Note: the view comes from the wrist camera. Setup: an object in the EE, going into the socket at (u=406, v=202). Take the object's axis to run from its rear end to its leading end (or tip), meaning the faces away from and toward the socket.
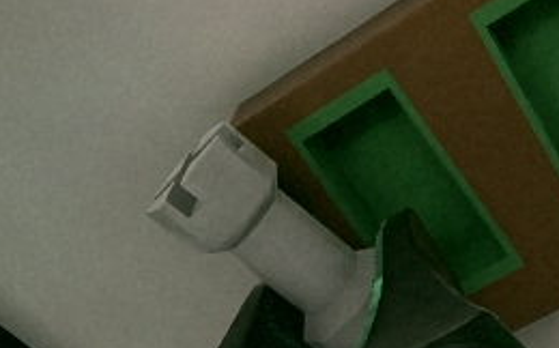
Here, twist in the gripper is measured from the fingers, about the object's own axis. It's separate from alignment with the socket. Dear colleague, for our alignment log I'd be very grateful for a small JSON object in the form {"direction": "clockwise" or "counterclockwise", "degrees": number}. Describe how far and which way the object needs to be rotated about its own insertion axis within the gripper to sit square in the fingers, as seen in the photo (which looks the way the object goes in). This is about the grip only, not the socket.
{"direction": "clockwise", "degrees": 15}

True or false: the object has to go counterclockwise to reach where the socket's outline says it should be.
False.

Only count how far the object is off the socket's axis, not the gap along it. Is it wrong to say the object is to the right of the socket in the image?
Yes

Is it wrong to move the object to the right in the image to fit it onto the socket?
No

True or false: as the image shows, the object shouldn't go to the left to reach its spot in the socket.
True
